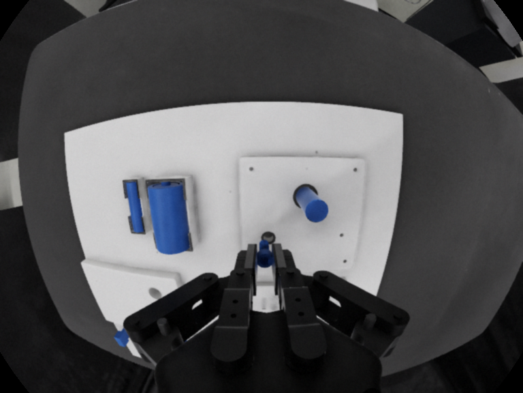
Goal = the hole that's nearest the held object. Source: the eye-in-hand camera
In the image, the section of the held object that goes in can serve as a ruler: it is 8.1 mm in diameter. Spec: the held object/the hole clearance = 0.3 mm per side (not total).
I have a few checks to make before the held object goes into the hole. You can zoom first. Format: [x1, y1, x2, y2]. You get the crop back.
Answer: [210, 220, 310, 320]
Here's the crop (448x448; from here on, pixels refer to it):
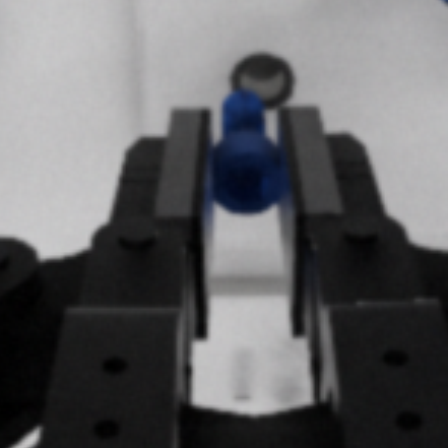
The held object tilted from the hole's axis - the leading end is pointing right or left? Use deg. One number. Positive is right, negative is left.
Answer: -0.5
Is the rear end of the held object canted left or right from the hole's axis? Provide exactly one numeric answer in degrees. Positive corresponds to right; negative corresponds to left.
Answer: 0.5
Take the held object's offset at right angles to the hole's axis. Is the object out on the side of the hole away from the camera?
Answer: Yes
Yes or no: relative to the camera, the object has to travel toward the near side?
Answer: Yes
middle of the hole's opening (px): [262, 82]
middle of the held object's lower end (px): [242, 108]
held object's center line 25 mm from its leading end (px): [244, 174]
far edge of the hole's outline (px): [263, 101]
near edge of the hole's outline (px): [262, 61]
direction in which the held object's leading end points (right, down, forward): [0.00, -0.24, 0.97]
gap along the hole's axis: 7.4 mm
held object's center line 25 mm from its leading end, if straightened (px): [243, 173]
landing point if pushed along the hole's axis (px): [242, 91]
